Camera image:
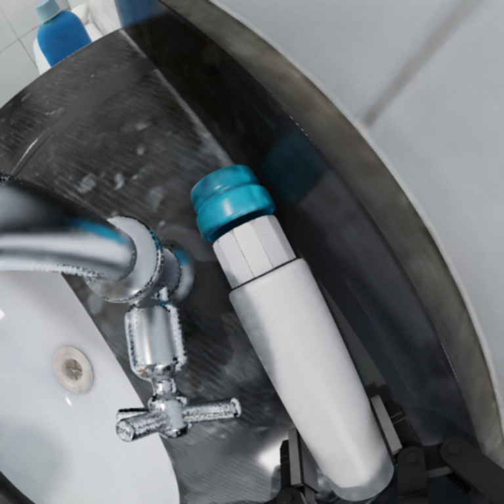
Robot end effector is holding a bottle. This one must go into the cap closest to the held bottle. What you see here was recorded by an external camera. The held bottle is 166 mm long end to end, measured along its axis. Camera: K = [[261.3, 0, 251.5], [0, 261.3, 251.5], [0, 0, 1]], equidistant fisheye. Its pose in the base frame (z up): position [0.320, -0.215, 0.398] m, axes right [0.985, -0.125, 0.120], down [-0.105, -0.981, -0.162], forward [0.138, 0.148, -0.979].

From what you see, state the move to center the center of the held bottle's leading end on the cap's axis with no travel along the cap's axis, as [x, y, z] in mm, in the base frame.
[0.2, 0.1, -1.8]
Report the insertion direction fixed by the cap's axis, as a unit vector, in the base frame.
[-0.31, 0.95, 0.00]
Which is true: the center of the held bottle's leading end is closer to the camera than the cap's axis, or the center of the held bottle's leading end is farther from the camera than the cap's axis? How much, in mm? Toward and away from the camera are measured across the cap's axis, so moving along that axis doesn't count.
Unclear from this view: probably between 9.0 mm closer and 2.0 mm farther. A closer look or another angle would help.
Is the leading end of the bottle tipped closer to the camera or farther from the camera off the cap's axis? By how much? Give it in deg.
0°
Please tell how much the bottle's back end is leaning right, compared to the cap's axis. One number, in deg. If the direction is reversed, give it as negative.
1
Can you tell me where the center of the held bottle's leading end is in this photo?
(243, 231)
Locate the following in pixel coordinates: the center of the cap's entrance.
(240, 225)
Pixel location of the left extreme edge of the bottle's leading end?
(212, 247)
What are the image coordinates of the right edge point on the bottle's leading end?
(275, 216)
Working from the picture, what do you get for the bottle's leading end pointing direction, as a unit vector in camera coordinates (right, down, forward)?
[-0.44, -0.89, 0.11]
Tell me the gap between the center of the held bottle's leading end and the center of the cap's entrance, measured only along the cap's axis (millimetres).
3.9
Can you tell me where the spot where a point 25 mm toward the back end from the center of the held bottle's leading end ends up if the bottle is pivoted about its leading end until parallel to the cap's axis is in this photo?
(266, 278)
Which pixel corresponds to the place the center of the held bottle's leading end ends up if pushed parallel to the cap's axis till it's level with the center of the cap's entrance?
(240, 224)
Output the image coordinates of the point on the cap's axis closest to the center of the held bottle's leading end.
(244, 232)
